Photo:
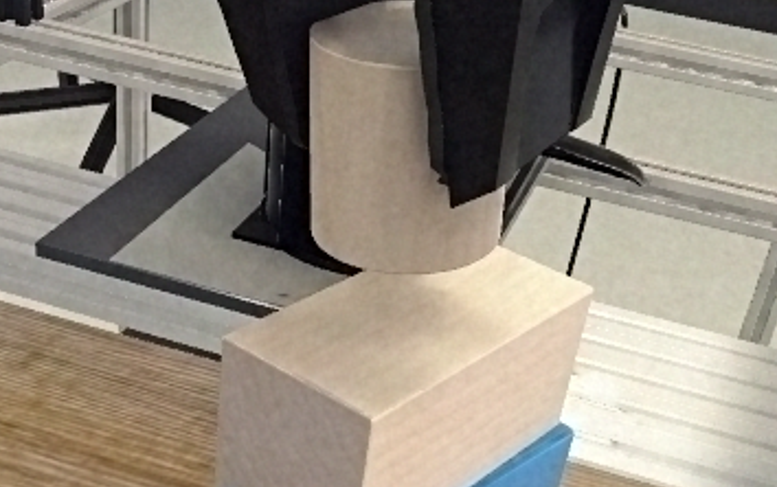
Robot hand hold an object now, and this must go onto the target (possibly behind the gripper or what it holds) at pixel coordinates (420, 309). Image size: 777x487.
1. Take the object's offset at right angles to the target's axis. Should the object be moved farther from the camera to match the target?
Yes

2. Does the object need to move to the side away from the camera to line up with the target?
Yes

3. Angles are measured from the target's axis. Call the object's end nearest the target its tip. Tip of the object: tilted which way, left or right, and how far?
5° to the right

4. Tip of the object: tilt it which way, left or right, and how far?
5° to the left
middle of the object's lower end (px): (405, 230)
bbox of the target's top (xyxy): [220, 224, 596, 421]
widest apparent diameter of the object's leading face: 189 px
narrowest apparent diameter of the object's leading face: 85 px
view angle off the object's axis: 64°
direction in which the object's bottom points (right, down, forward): [-0.01, 0.81, 0.59]
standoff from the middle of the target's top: 14.8 mm
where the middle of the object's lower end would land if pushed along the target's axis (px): (392, 315)
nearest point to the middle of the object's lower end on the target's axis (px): (434, 225)
